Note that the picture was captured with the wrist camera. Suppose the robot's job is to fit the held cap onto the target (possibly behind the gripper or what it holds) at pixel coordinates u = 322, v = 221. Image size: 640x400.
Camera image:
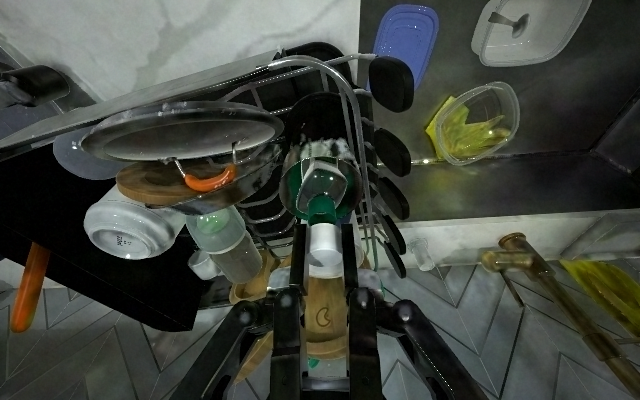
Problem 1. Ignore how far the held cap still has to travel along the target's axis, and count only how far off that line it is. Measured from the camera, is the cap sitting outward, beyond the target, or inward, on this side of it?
Inward
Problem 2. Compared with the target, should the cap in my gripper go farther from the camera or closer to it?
It should go farther from the camera.
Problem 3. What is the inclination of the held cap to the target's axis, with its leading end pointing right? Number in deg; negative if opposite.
1
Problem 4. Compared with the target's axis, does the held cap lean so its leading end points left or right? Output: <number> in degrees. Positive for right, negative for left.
1
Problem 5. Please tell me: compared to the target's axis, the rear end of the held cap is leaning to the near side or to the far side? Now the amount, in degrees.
far side, 6°
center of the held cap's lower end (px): (323, 233)
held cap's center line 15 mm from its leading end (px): (324, 254)
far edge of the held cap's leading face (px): (323, 242)
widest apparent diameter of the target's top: 29 px
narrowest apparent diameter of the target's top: 19 px
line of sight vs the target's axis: 47°
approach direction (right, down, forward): [-0.03, -0.66, 0.75]
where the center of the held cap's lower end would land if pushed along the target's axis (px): (322, 218)
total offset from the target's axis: 3 mm
